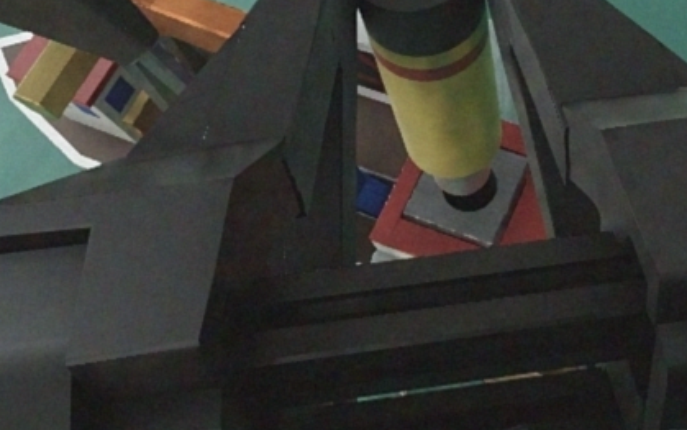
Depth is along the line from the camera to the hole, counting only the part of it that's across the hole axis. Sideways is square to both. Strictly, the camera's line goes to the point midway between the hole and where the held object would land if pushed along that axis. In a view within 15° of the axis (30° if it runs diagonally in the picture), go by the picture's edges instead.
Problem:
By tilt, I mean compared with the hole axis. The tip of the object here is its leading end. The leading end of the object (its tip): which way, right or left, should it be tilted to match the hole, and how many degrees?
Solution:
Right, 5°
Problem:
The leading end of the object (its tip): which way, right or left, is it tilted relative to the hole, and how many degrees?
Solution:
Left, 5°
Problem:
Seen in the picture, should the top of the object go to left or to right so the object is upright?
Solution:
left
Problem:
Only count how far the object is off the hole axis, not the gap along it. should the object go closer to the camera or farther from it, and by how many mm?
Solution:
farther from the camera, 2.7 mm
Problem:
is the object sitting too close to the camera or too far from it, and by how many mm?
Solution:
too close to the camera, 2.7 mm
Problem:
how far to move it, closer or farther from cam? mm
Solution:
farther, 2.7 mm
